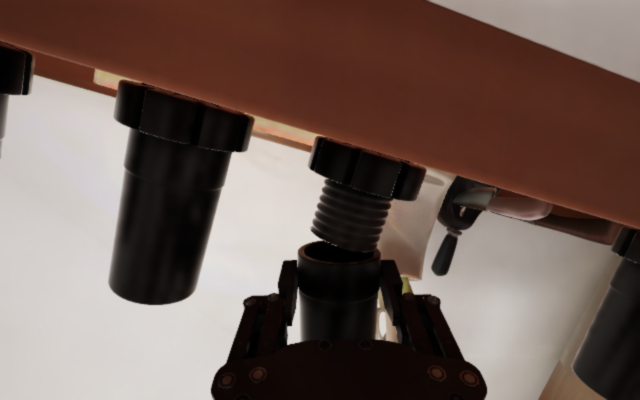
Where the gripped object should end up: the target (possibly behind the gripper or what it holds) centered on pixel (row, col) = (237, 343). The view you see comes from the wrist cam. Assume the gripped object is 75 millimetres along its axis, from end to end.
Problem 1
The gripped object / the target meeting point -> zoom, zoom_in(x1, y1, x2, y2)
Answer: zoom_in(270, 180, 440, 350)
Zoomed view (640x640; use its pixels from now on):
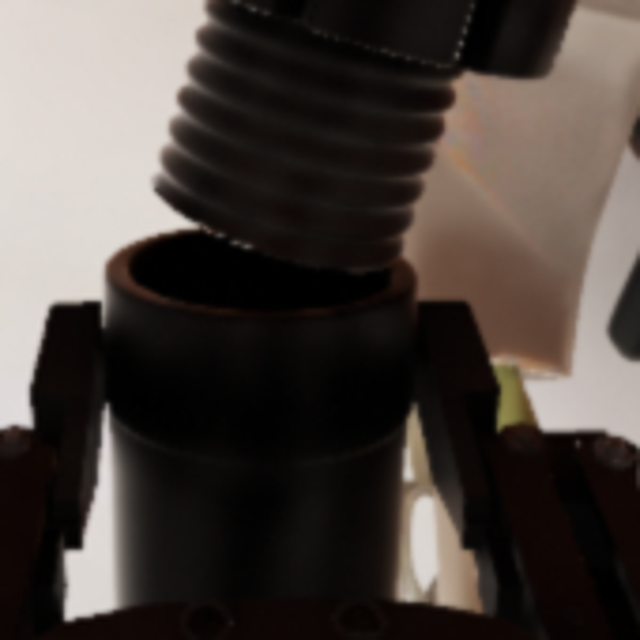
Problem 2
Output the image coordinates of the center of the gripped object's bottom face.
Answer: (259, 265)
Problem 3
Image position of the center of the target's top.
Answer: (275, 215)
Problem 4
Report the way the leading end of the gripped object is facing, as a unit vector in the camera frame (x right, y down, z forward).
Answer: [0.01, -0.99, -0.16]
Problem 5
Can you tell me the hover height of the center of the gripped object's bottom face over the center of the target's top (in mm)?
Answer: 8 mm
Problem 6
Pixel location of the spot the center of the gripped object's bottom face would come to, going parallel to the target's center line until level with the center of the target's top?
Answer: (275, 215)
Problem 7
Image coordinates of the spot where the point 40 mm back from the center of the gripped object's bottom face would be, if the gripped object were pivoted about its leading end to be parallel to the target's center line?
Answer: (178, 516)
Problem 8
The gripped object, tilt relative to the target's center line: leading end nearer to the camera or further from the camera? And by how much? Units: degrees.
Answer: 0 degrees
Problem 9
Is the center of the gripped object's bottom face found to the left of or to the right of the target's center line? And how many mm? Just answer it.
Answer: 0 mm
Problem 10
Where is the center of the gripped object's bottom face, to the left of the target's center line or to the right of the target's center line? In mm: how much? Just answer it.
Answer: 0 mm
